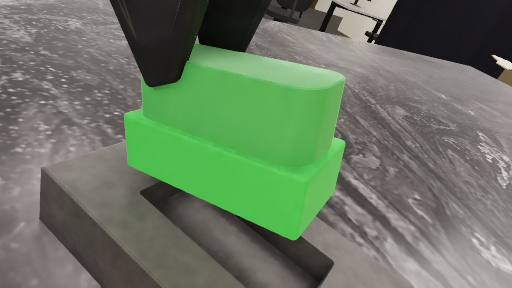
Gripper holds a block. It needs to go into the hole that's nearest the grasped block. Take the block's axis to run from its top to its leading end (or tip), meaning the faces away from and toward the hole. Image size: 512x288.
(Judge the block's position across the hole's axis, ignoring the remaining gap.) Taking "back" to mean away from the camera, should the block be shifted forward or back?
forward

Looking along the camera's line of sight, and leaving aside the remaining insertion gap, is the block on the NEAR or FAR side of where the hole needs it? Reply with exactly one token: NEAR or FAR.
FAR

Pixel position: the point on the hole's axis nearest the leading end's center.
[254, 193]

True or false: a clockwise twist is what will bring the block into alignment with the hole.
True

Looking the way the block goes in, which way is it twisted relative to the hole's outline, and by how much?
Counterclockwise, 2°

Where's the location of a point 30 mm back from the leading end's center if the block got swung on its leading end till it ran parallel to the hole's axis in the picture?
[260, 100]

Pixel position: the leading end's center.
[229, 177]

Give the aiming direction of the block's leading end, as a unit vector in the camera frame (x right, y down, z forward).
[-0.10, 0.91, 0.41]

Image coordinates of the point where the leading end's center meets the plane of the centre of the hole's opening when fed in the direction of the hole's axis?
[215, 212]

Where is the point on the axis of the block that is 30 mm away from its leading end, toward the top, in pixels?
[235, 90]

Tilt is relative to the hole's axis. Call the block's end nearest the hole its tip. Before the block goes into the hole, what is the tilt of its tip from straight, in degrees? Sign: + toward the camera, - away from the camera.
+4°

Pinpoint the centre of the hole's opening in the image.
[238, 228]
